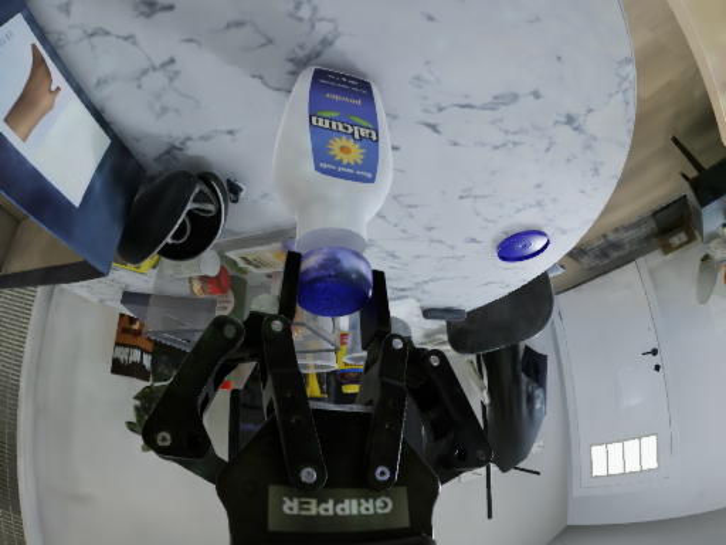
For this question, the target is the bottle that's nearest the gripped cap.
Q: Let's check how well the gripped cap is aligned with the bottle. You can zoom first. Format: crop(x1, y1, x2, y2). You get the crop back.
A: crop(240, 170, 390, 320)
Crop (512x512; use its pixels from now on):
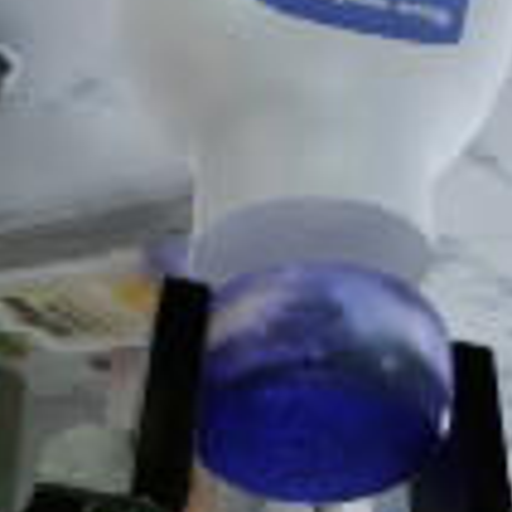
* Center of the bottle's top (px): (312, 264)
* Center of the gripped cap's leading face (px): (316, 350)
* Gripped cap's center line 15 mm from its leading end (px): (315, 433)
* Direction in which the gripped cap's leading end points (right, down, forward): [-0.04, -0.78, 0.62]
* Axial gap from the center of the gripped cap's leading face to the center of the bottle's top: 10.6 mm
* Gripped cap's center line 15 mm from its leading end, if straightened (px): (317, 445)
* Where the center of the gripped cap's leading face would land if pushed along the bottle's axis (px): (316, 288)
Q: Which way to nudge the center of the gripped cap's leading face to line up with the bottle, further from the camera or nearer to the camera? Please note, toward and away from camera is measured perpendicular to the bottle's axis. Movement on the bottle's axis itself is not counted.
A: Nearer
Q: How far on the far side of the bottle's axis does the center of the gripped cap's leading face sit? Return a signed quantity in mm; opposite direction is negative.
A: +7.3
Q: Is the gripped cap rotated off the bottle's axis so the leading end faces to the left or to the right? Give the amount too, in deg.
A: Right, 1°
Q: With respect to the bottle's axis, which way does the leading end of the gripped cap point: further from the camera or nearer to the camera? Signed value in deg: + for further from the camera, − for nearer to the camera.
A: +14
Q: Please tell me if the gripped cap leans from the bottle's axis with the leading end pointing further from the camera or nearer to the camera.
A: Further
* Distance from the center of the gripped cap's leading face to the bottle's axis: 7.4 mm
